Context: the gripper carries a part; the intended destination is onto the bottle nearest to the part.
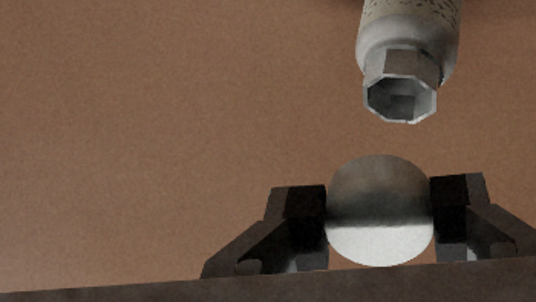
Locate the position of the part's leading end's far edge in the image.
[375, 231]
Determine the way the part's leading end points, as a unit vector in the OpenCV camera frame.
[0.03, -0.59, 0.81]
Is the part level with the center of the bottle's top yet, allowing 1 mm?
No
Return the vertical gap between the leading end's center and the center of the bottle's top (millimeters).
33.1 mm
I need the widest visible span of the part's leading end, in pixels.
105 px
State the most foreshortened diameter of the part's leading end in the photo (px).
78 px
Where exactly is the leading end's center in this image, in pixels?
[379, 194]
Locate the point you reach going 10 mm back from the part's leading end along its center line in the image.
[379, 219]
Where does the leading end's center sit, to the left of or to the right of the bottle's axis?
Left
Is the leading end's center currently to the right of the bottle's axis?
No
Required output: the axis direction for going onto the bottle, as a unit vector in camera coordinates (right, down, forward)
[0.13, -0.78, 0.62]
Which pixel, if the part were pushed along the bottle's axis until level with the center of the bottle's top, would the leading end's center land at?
[393, 105]
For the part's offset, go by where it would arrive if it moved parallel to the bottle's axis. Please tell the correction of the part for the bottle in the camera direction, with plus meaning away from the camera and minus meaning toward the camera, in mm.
-3.1 mm
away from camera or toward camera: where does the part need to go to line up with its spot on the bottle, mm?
toward camera, 3.1 mm
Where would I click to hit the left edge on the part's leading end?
[327, 189]
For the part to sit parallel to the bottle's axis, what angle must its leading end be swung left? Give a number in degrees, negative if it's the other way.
-5
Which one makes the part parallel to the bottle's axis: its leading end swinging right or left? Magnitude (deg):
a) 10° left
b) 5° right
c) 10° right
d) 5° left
b
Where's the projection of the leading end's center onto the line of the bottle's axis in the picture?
[386, 189]
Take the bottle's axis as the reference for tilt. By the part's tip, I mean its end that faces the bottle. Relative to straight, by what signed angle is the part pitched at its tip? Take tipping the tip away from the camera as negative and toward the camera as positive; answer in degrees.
-16°
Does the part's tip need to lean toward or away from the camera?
It needs to lean toward the camera.
